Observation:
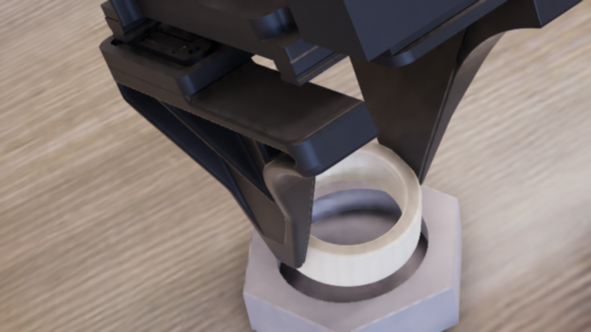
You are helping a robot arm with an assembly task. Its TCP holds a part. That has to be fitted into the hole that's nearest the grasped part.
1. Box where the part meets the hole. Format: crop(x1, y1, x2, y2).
crop(210, 62, 480, 332)
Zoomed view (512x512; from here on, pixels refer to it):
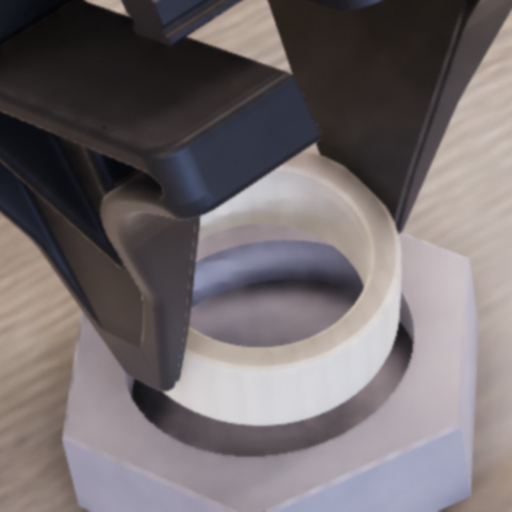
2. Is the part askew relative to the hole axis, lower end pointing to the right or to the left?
Left
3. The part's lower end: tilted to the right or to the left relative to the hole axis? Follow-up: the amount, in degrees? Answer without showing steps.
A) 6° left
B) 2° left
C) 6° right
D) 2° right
A
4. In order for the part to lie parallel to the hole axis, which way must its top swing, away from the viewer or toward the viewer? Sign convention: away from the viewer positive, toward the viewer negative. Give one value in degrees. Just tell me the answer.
10
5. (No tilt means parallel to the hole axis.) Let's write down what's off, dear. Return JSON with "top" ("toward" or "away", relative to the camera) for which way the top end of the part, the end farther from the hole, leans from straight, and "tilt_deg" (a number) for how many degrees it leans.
{"top": "toward", "tilt_deg": 10}
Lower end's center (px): (261, 310)
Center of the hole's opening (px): (267, 345)
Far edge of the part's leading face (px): (243, 200)
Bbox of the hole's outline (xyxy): [124, 239, 413, 456]
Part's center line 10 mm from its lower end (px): (261, 272)
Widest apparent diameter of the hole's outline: 294 px
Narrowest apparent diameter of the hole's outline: 212 px
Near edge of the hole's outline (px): (288, 453)
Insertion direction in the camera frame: [0.15, 0.71, 0.69]
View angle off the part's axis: 35°
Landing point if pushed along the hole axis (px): (268, 345)
